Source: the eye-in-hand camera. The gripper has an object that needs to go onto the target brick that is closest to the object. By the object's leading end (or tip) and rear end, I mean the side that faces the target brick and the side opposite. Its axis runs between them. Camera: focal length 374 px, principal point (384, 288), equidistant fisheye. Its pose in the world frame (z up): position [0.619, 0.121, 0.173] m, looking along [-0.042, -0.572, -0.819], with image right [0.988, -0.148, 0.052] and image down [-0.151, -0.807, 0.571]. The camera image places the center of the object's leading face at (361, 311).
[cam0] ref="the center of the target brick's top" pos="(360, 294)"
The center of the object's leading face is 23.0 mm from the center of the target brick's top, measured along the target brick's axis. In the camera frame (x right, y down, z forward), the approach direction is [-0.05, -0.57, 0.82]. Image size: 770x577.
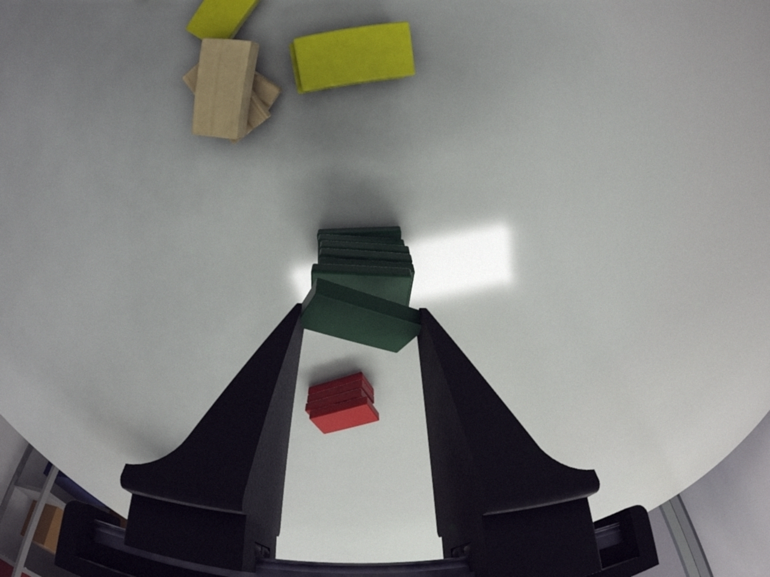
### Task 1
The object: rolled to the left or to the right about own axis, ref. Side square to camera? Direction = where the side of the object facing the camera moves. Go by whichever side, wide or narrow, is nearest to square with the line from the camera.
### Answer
Right
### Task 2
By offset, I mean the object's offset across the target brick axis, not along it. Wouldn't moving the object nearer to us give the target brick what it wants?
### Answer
No
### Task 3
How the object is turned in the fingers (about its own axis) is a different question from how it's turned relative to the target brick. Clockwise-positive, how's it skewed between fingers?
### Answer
+23.9°
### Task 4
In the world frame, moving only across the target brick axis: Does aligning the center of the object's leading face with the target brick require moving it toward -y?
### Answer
Yes
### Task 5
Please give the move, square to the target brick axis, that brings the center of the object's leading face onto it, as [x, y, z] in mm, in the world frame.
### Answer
[-2.2, -9.0, 0.0]
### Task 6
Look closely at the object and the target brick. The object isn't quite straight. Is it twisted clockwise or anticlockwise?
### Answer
clockwise
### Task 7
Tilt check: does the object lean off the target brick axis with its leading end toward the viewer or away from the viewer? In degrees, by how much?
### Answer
Toward, 16.0°
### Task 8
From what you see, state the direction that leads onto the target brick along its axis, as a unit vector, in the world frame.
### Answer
[0.00, 0.00, -1.00]
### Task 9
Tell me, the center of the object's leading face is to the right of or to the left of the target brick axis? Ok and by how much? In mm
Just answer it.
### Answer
0 mm
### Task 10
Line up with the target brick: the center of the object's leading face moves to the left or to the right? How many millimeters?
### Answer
0 mm
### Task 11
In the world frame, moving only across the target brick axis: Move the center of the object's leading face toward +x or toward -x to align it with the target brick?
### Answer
-x
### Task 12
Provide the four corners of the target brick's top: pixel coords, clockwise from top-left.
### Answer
(309, 270), (412, 276), (406, 316), (310, 312)
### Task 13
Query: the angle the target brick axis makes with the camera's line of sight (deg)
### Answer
35.8°
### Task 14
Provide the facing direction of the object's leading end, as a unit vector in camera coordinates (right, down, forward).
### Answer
[-0.03, -0.78, 0.63]
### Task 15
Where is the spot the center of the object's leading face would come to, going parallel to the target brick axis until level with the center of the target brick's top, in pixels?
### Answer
(361, 276)
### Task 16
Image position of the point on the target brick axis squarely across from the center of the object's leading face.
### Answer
(360, 330)
